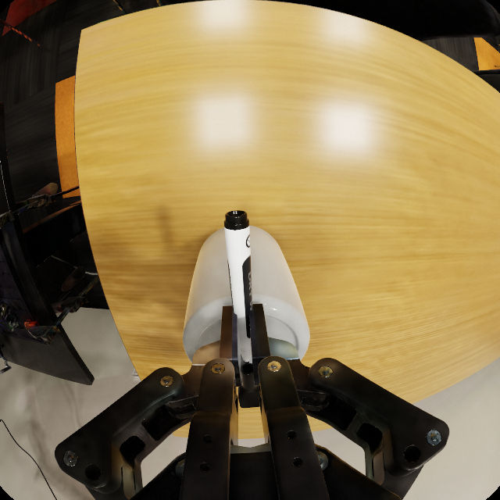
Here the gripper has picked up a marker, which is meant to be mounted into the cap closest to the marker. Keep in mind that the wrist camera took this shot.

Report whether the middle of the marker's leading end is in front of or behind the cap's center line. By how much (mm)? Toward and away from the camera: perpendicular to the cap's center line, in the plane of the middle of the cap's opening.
1.9 mm behind
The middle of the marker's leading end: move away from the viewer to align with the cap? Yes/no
No
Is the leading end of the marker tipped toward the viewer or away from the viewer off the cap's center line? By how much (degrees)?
2° away
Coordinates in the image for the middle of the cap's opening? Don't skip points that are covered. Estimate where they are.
[248, 368]
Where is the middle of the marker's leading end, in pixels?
[247, 363]
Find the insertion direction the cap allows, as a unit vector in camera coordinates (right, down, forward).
[0.05, 0.92, 0.40]
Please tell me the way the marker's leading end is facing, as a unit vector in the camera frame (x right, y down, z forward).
[0.04, 0.90, 0.44]
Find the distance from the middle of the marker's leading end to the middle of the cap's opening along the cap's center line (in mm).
2.8
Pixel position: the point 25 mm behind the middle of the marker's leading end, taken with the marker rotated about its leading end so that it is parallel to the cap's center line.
[244, 335]
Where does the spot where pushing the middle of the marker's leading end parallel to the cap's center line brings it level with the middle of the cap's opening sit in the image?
[247, 366]
